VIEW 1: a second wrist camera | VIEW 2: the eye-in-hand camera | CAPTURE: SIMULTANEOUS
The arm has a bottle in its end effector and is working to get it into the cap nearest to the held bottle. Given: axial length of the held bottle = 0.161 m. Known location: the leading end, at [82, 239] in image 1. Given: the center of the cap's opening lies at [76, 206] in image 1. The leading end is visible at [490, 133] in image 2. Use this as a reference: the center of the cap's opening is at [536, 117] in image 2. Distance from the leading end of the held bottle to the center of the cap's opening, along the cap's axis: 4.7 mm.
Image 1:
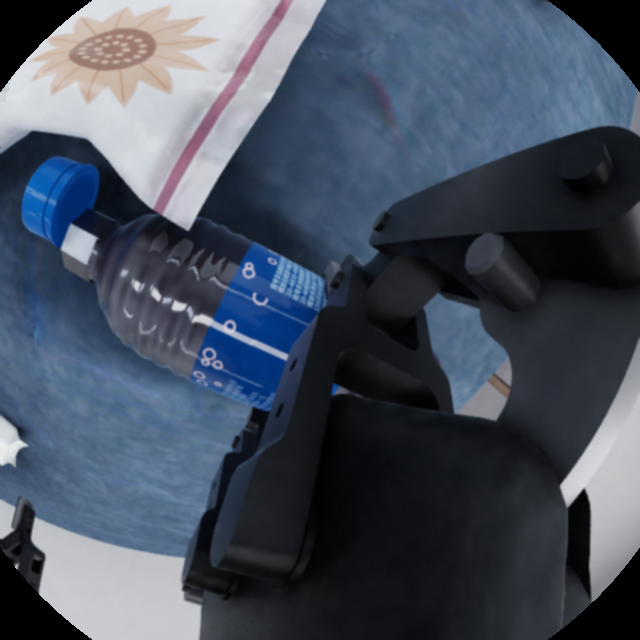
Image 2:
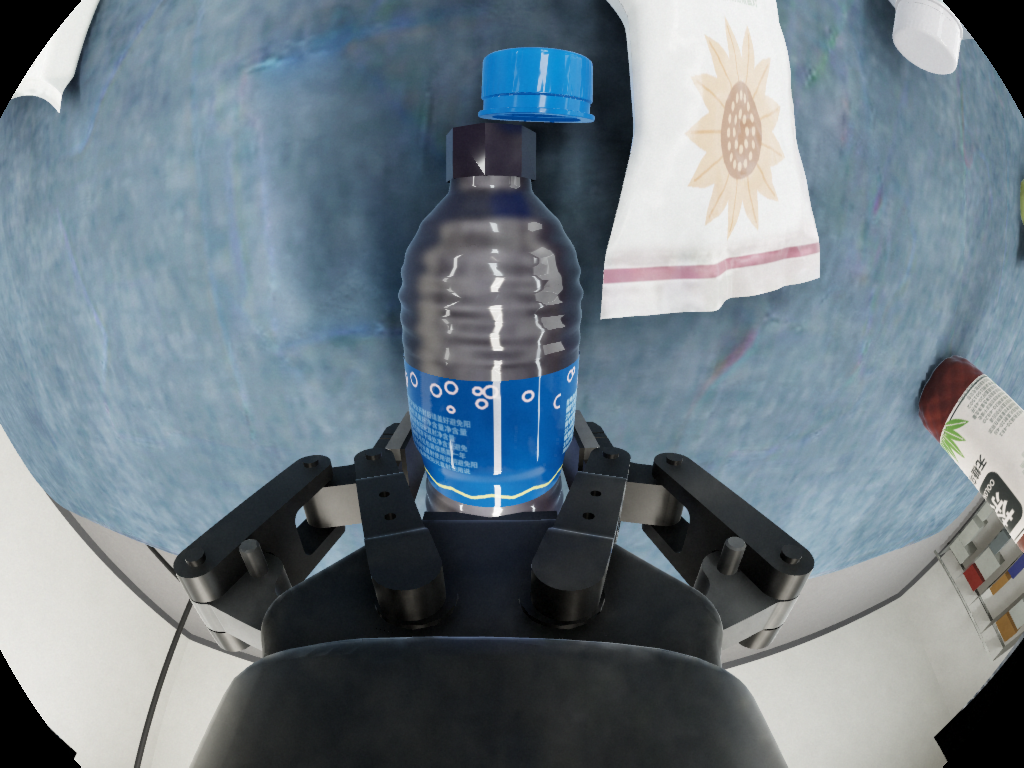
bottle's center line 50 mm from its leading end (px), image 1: [180, 290]
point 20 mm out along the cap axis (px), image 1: [116, 223]
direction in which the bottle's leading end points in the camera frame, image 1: [-0.85, -0.42, -0.31]
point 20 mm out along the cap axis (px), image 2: [534, 183]
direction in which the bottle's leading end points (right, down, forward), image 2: [0.00, -0.92, -0.39]
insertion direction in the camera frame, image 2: [0.02, -0.83, -0.55]
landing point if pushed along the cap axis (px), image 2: [490, 117]
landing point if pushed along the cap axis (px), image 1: [73, 235]
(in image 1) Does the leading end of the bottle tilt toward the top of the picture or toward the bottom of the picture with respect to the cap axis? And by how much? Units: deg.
up, 3.6°
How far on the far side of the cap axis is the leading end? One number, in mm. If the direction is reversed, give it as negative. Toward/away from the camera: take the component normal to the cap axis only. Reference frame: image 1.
8
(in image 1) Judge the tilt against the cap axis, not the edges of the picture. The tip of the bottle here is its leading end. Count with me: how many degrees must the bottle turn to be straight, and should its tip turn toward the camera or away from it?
10.1 degrees, toward the camera.
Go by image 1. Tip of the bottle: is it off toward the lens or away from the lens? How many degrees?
Away from the lens, 10.1°
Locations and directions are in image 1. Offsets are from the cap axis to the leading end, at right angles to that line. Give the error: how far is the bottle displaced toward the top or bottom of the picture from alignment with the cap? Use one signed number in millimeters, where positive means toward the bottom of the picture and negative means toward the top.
+11 mm
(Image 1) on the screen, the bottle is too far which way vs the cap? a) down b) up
a
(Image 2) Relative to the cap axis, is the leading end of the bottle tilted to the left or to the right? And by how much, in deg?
left, 0.8°
